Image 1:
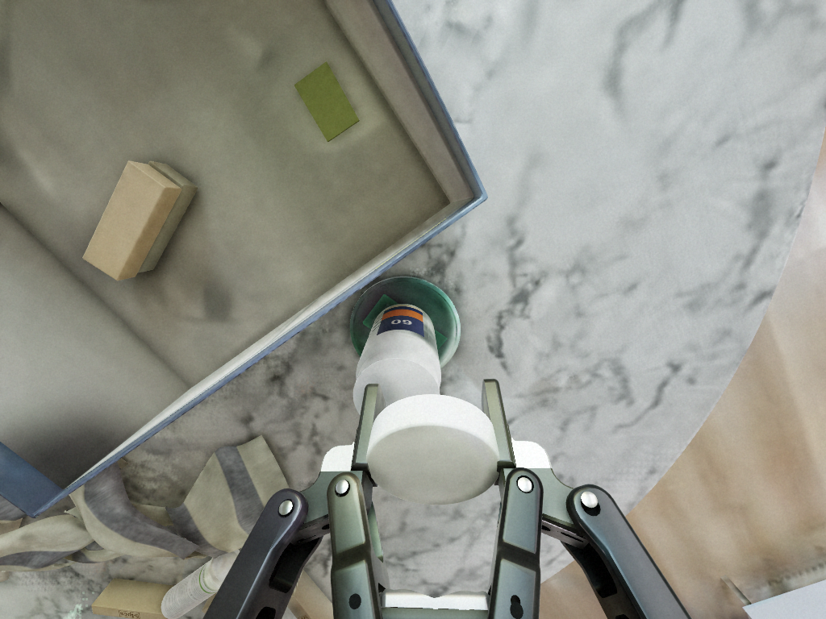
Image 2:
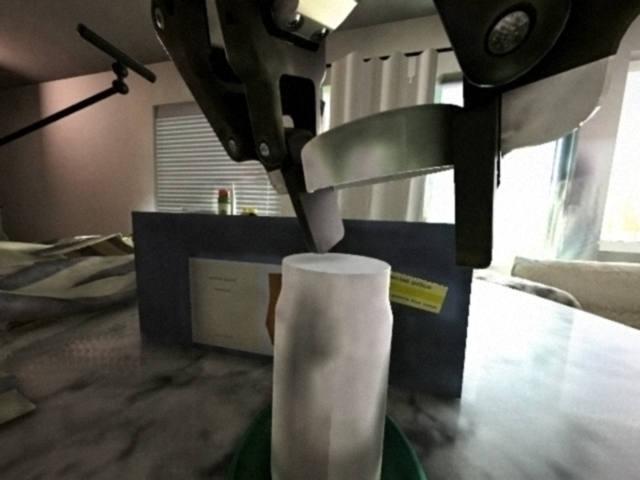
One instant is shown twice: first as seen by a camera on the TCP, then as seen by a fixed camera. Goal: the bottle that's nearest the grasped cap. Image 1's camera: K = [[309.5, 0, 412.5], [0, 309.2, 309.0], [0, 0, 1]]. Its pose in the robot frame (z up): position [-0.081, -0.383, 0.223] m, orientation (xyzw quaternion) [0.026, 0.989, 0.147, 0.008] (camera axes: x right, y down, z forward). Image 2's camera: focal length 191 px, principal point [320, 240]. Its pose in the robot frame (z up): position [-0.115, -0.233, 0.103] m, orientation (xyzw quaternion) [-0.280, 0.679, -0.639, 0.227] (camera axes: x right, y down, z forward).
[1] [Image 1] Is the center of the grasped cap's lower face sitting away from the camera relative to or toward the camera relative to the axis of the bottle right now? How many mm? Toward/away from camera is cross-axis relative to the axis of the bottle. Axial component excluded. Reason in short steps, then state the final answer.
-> Image 1: leading end at [432, 438], bottle at [396, 397]
Image 2: leading end at [377, 181], bottle at [335, 260]
Let g be the gap along the axis, d the offset away from image 1's camera, and s the offset to the right in image 1
s ≈ 16.5 mm
In image 1 it looks 14.5 mm out along the axis: 0.54 g + 0.84 d - 0.08 s = 14.5
In image 2 it looks 28.2 mm out along the axis: 0.98 g - 0.14 d - 0.12 s = 28.2
Solving: g = 30.7 mm, d = -0.9 mm
Answer: Toward, 0.9 mm
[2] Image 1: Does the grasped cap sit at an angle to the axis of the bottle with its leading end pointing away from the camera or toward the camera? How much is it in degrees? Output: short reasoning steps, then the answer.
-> If it were straight, the grasped cap would be seen about 40° from end-on
It's seen about 53° from end-on
Its tail end leans 53 - 40 = 13° away from the camera, so its leading end points toward the camera
Answer: Toward, 13 degrees
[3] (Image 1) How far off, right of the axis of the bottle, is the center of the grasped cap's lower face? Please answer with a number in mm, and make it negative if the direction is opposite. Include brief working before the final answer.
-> Leading end at [432, 438], bottle at [396, 397]
Gap along the axis ≈ 30.5 mm
Pushed straight on, it lands at [429, 396]
Its miss has a component of 33.0 px right
Scale that way ≈ 2.0 px/mm
Offset = 33.0 / 2.0 = 16.5 mm
Answer: 16.5
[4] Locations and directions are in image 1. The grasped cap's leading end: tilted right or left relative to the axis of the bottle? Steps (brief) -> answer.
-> Leading end at [432, 438]
10 mm back along its center line: [432, 461]
If it were straight, that would be at [434, 456]
The difference has a component of 1.2 px left
At about 2.66 px/mm, that's 1.2 / 2.66 = 0.5 mm
Its tail end leans asin(0.5 / 10) = 3° that way, so its leading end points right
Answer: Right
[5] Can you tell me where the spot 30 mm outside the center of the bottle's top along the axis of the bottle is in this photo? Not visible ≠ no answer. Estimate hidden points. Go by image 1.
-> [392, 438]
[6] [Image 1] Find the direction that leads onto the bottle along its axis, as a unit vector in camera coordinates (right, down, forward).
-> [0.01, -0.29, 0.96]
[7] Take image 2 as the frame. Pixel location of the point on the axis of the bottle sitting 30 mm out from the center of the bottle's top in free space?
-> [339, 187]
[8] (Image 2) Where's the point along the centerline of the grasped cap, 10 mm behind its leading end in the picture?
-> [375, 150]
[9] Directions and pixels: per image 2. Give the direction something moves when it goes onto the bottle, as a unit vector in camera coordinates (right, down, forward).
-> [-0.05, 1.00, 0.08]
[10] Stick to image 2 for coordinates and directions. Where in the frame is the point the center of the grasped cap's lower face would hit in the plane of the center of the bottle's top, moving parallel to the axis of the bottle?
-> [371, 267]
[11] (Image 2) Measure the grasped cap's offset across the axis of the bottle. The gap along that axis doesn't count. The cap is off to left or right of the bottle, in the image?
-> Right
